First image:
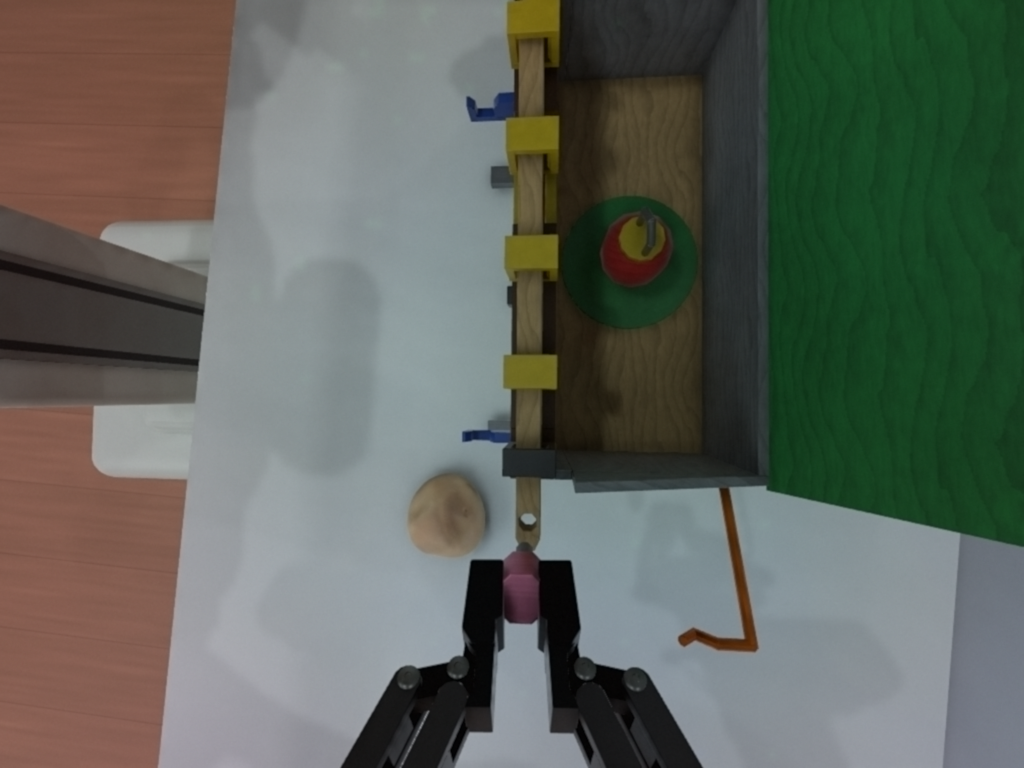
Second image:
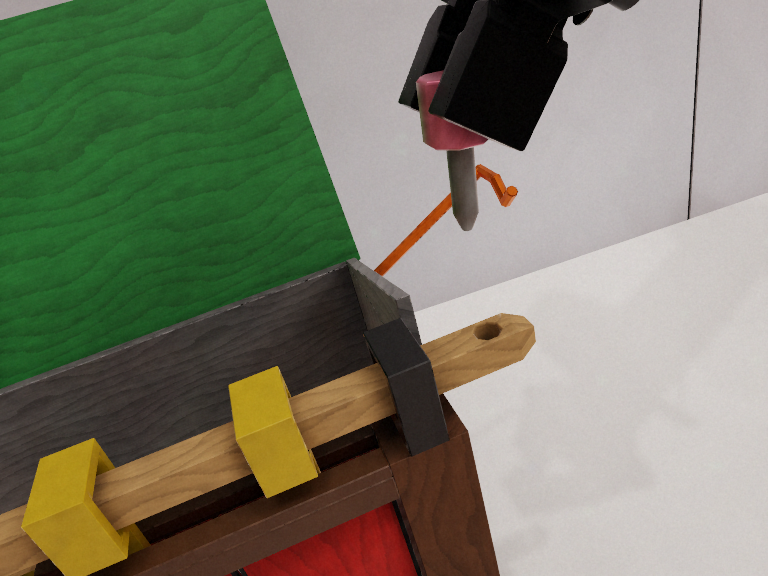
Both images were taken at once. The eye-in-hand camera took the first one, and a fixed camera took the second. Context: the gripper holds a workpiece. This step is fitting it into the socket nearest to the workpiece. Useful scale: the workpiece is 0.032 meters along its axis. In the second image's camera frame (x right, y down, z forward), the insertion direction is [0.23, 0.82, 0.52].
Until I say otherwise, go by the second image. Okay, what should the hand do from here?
Swing the workpiece's back end 4° left and 4° toward the camera, pivoting on its leading end. Then push it straight in.
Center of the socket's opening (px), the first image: (527, 522)
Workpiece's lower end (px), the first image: (524, 545)
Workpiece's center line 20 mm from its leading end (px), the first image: (522, 575)
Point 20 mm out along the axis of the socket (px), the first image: (524, 538)
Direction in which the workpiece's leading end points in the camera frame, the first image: [0.06, -0.07, 1.00]
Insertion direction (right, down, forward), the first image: [0.09, 0.02, 1.00]
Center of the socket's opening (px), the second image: (487, 330)
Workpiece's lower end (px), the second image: (467, 229)
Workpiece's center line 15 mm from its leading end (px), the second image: (461, 161)
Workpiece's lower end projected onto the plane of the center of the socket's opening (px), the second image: (485, 329)
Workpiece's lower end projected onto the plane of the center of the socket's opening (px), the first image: (529, 521)
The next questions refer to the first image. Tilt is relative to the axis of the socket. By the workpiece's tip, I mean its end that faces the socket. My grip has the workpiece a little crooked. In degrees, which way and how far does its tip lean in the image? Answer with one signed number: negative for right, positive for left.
3°
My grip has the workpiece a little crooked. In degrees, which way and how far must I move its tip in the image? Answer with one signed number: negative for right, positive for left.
-3°
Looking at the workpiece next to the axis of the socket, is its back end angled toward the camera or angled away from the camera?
Away
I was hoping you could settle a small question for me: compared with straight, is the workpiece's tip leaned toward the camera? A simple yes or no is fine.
Yes
